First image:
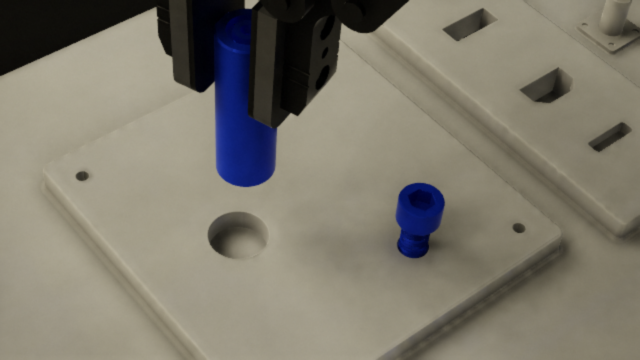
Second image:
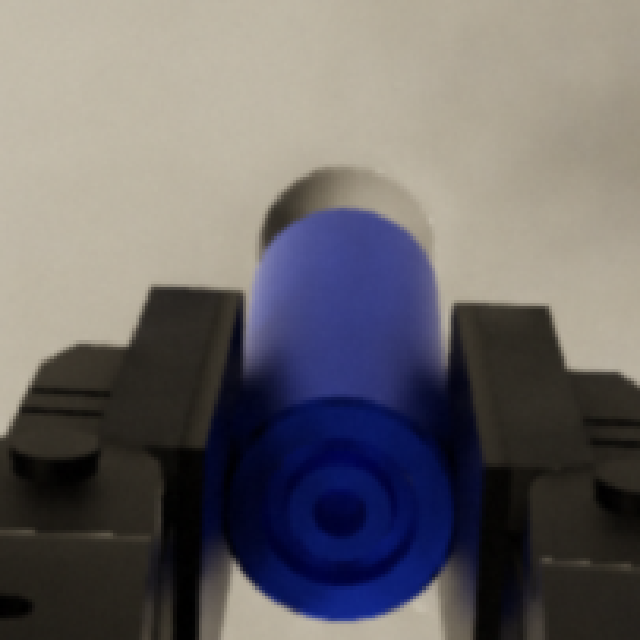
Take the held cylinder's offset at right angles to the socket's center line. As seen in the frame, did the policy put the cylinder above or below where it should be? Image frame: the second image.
Above

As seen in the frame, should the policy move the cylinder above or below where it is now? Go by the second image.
Below
